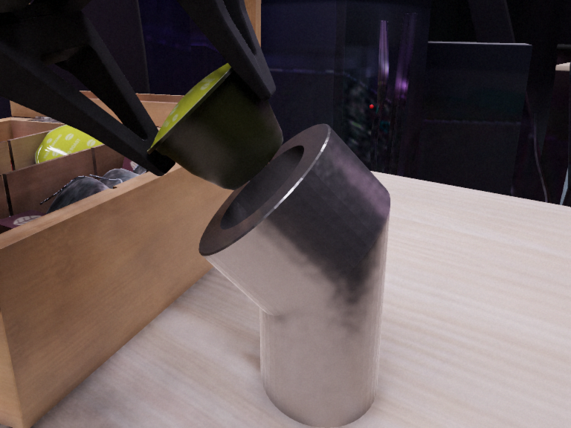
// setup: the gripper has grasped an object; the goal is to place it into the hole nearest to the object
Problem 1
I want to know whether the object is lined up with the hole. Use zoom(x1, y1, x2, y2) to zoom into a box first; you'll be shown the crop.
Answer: zoom(180, 40, 410, 270)
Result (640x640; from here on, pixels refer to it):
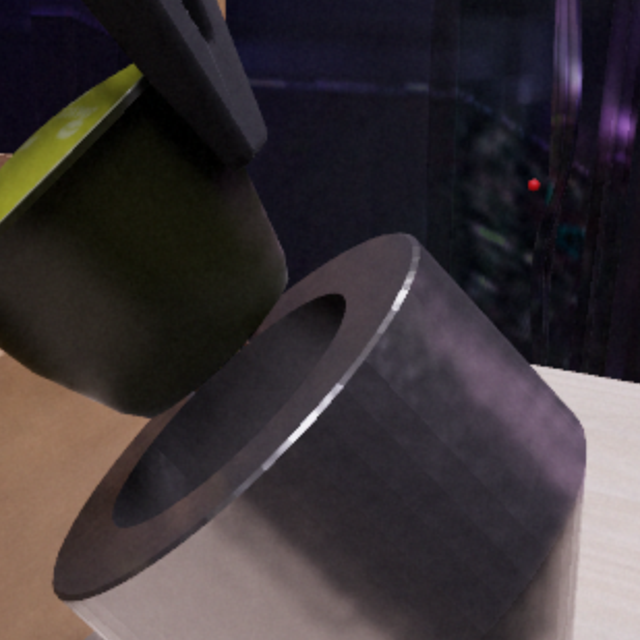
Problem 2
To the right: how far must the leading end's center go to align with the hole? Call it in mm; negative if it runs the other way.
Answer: -5.2
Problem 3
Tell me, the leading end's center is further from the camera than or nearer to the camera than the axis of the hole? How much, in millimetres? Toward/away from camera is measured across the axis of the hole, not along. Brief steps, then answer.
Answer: Leading end at (220, 350), hole at (226, 407)
Gap along the axis ≈ 5.1 mm
Pushed straight in, it lands at (244, 374)
Its miss has a component of 10.8 px further from the camera
Scale that way ≈ 1.54 px/mm
Offset = 10.8 / 1.54 = 7.0 mm
Answer: 7.0 mm further
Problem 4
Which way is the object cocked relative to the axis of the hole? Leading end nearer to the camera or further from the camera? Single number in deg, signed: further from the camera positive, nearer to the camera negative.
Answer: -1
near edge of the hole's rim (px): (253, 438)
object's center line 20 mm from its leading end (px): (121, 251)
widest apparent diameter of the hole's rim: 323 px
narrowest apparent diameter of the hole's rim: 73 px
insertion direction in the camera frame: [0.68, 0.67, 0.29]
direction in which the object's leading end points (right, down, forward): [0.68, 0.68, 0.28]
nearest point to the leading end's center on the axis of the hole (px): (201, 382)
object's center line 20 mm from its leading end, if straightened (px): (121, 250)
